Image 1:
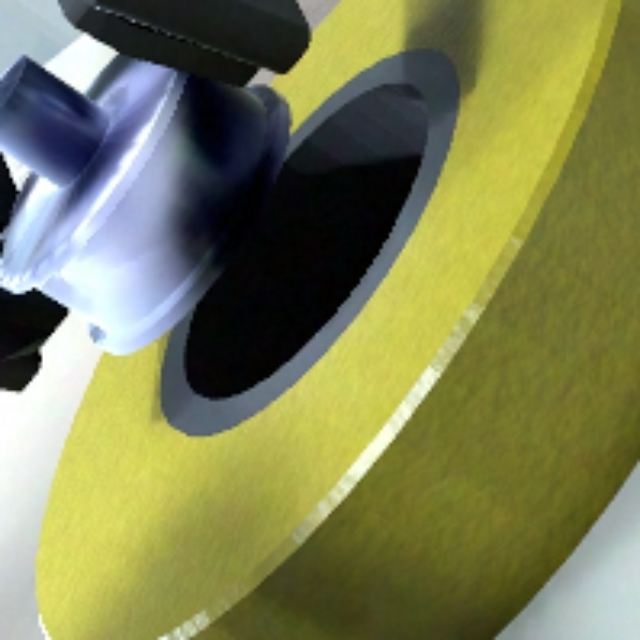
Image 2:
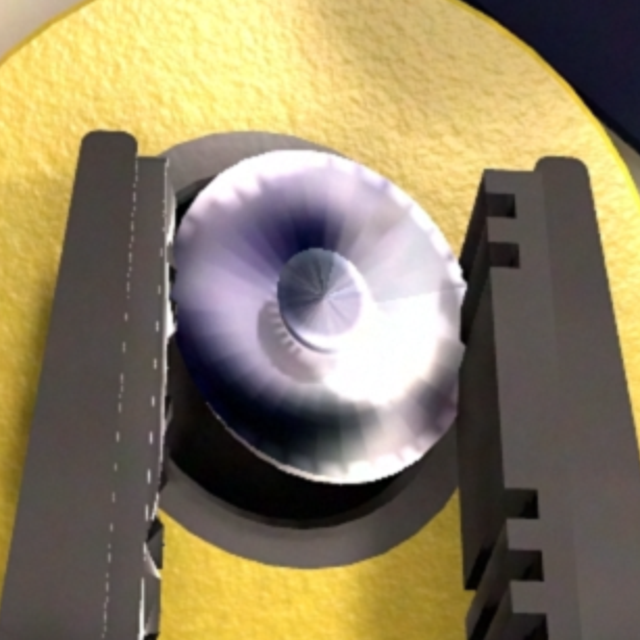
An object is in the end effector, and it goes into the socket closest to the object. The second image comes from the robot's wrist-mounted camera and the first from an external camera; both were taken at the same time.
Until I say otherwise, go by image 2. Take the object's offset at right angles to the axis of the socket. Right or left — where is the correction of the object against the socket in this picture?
Left
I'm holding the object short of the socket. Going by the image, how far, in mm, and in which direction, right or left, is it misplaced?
2.9 mm, right
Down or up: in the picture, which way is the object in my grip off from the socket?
up
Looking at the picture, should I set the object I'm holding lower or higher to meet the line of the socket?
lower
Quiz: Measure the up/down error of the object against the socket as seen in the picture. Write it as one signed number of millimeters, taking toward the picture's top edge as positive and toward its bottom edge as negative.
+1.4 mm
